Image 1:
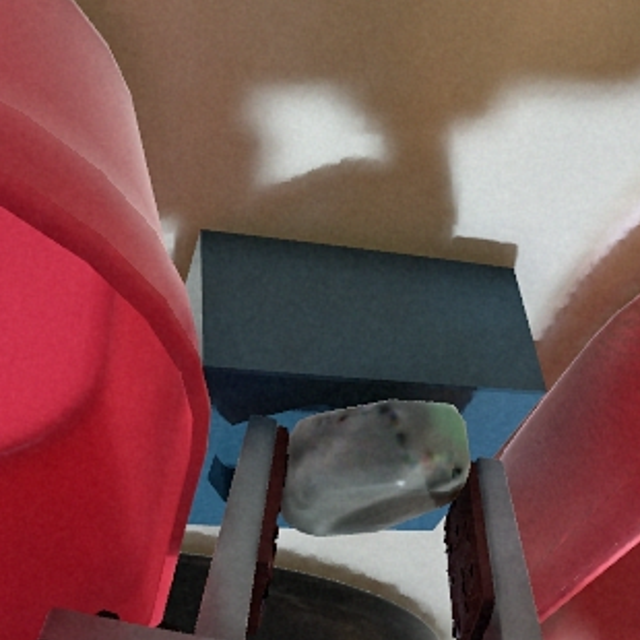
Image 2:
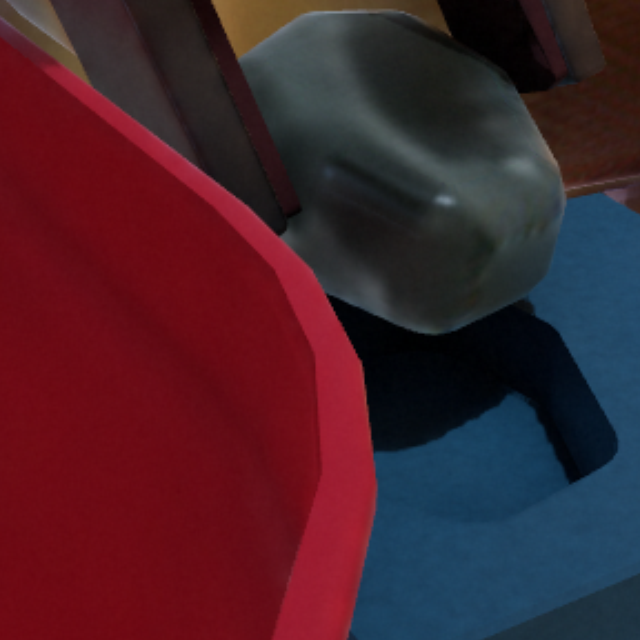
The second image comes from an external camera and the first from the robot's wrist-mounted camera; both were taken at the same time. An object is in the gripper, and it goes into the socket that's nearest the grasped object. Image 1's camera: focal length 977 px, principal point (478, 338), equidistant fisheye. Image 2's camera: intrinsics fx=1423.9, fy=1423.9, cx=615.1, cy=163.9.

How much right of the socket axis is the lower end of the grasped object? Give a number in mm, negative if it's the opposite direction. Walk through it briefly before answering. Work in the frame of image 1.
Leading end at (364, 431), socket at (292, 461)
Gap along the axis ≈ 6.1 mm
Pushed straight in, it lands at (360, 405)
Its miss has a component of 74.5 px right
Scale that way ≈ 4.78 px/mm
Offset = 74.5 / 4.78 = 15.6 mm
Answer: 15.6
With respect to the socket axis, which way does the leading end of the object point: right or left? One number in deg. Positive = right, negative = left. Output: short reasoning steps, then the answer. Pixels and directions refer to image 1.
Leading end at (364, 431)
10 mm back along its center line: (369, 480)
If it were straight, that would be at (371, 476)
The difference has a component of 2.0 px left
At about 5.17 px/mm, that's 2.0 / 5.17 = 0.4 mm
Its rear end leans asin(0.4 / 10) = 2° that way, so its leading end points right
Answer: 2
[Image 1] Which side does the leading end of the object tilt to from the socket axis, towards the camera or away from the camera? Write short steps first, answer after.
If it were straight, the object would be seen about 60° from end-on
It's seen about 72° from end-on
Its rear end leans 72 - 60 = 12° away from the camera, so its leading end points towards the camera
Answer: towards
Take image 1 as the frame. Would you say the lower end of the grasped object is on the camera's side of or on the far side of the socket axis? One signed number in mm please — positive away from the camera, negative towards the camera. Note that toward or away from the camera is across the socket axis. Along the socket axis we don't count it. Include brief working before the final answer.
Image 1: leading end at (364, 431), socket at (292, 461)
Image 2: leading end at (386, 221), socket at (432, 379)
Let g be the gap along the axis, d the offset away from image 1's camera, and s the offset to the right in image 1
s ≈ 15.6 mm
In image 1 it looks -4.4 mm out along the axis: 0.88 g + 0.48 d - 0.02 s = -4.4
In image 2 it looks -6.1 mm across the axis (right is positive): 0.79 d + 0.62 s = -6.1
Solving: g = 6.2 mm, d = -20.0 mm
Answer: -20.0
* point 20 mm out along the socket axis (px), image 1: (301, 545)
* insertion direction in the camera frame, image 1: [-0.19, -0.81, 0.56]
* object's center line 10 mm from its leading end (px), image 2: (401, 145)
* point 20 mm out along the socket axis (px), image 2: (442, 193)
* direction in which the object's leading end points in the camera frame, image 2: [-0.24, 0.85, 0.47]
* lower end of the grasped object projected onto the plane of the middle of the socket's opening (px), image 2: (384, 269)
